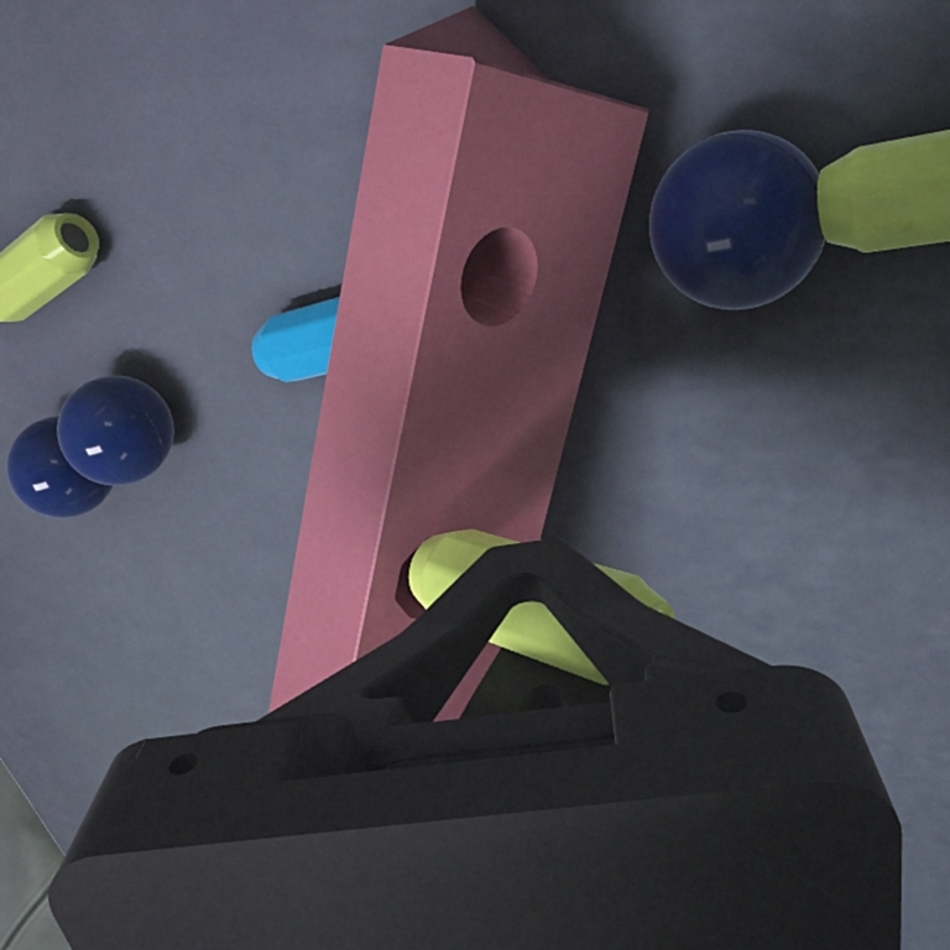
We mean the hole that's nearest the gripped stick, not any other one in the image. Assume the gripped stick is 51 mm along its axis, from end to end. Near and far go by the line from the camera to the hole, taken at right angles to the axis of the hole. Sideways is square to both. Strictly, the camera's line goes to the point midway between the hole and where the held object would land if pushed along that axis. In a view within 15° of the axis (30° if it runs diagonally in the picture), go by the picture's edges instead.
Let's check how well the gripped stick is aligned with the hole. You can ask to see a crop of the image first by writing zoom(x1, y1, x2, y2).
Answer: zoom(310, 410, 540, 640)
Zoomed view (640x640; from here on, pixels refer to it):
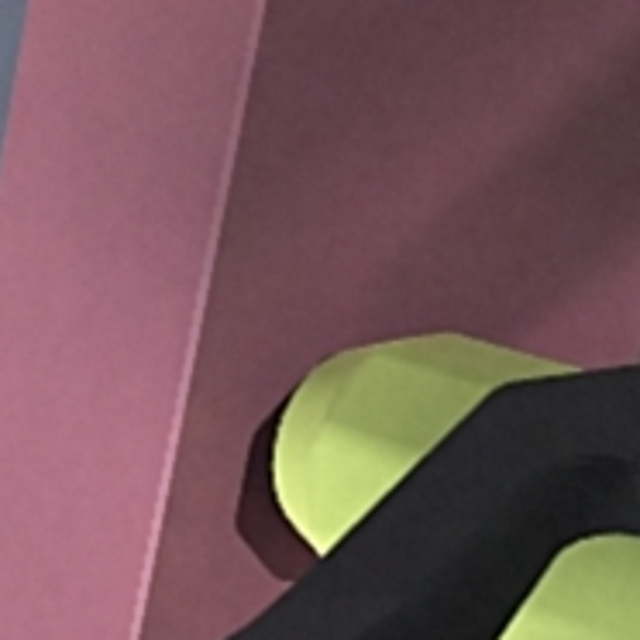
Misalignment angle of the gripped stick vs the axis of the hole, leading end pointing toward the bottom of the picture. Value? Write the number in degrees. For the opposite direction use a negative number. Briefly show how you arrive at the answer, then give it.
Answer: Leading end at [339, 441]
10 mm back along its center line: [443, 475]
If it were straight, that would be at [425, 505]
The difference has a component of 34.0 px toward the top of the picture
At about 14.51 px/mm, that's 34.0 / 14.51 = 2.3 mm
Its back end leans asin(2.3 / 10) = 13° that way, so its leading end points toward the bottom of the picture
Answer: 13
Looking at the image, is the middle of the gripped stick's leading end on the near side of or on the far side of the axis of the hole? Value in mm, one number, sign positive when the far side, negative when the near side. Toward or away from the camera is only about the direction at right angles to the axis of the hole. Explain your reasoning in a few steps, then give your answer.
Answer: Leading end at [339, 441], hole at [343, 464]
Gap along the axis ≈ 5.4 mm
Pushed straight in, it lands at [295, 409]
Its miss has a component of 71.5 px to the near side
Scale that way ≈ 9.2 px/mm
Offset = 71.5 / 9.2 = 7.8 mm
Answer: -7.8
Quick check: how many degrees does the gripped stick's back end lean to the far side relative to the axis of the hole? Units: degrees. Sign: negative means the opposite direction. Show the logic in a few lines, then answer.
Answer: If it were straight, the gripped stick would be seen about 48° from end-on
It's seen about 49° from end-on
Its back end leans 49 - 48 = 1° to the far side, so its leading end points to the near side
Answer: 1
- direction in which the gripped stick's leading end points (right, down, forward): [-0.75, -0.18, 0.64]
